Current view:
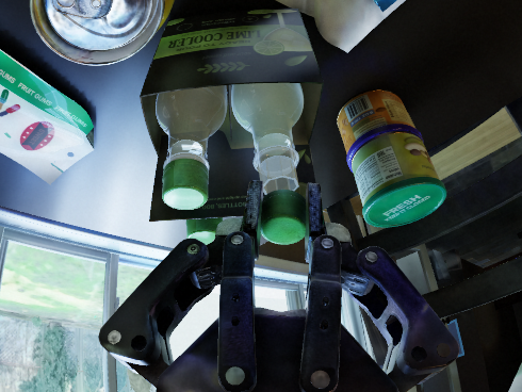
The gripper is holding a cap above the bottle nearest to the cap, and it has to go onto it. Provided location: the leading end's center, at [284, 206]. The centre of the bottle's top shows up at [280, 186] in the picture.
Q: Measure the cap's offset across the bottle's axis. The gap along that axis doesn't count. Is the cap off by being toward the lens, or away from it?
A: Away from the lens, 8 mm.
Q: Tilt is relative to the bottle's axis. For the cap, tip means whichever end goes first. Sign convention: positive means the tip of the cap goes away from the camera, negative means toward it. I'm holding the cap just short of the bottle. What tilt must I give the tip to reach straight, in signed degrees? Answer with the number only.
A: -15
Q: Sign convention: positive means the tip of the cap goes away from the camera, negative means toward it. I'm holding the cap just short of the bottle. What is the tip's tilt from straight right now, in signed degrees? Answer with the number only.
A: 15
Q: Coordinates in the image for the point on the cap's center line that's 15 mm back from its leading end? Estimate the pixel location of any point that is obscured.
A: [283, 227]
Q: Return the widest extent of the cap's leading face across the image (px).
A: 47 px
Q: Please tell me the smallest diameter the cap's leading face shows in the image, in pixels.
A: 33 px
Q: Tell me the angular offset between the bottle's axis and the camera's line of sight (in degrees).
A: 57°
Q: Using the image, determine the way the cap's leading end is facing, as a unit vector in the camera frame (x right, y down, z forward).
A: [0.01, -0.75, 0.66]
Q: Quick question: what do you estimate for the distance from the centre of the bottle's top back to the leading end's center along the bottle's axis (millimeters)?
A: 8 mm
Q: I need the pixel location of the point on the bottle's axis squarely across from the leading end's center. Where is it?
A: [281, 198]
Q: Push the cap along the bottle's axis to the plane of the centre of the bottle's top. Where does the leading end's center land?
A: [282, 194]
